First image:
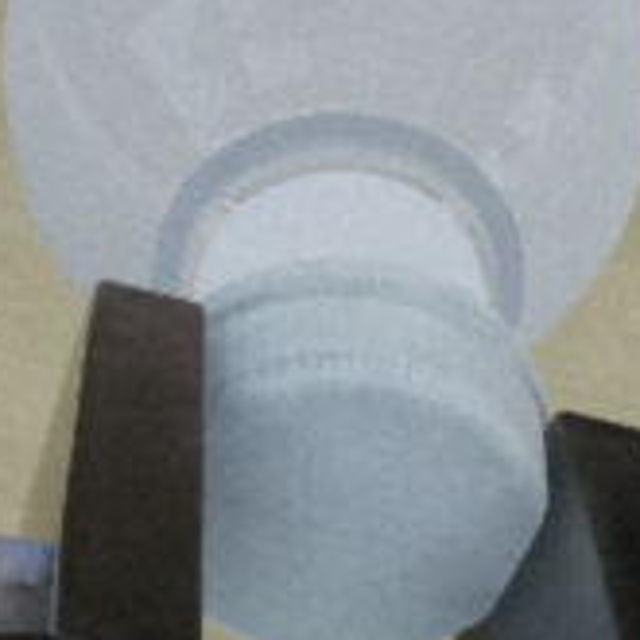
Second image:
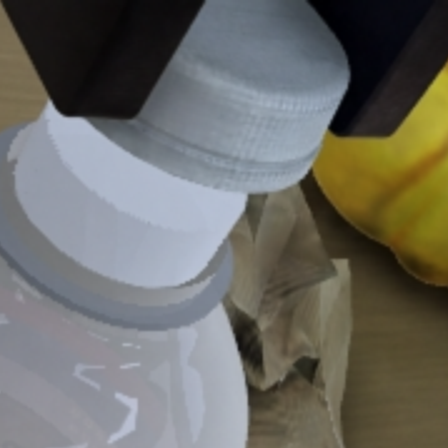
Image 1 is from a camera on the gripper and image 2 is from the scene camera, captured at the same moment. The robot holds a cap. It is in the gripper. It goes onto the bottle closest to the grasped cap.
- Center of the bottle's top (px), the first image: (343, 361)
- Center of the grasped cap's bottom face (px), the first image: (342, 417)
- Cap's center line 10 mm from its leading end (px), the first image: (342, 515)
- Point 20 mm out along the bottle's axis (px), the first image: (353, 528)
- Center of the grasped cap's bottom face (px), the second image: (184, 101)
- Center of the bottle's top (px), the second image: (151, 151)
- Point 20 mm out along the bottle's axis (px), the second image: (237, 10)
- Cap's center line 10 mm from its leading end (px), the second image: (222, 21)
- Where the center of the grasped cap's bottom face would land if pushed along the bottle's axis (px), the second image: (154, 151)
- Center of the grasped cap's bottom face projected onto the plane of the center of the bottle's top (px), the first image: (339, 359)
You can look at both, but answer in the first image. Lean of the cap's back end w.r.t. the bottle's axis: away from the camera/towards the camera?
Away
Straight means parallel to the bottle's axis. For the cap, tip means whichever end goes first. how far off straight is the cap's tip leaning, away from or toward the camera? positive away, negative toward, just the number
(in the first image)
-6°
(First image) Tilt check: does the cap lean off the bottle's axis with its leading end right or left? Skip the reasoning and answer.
Right
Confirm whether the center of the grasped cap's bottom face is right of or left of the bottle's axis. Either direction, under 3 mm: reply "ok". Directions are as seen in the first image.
ok
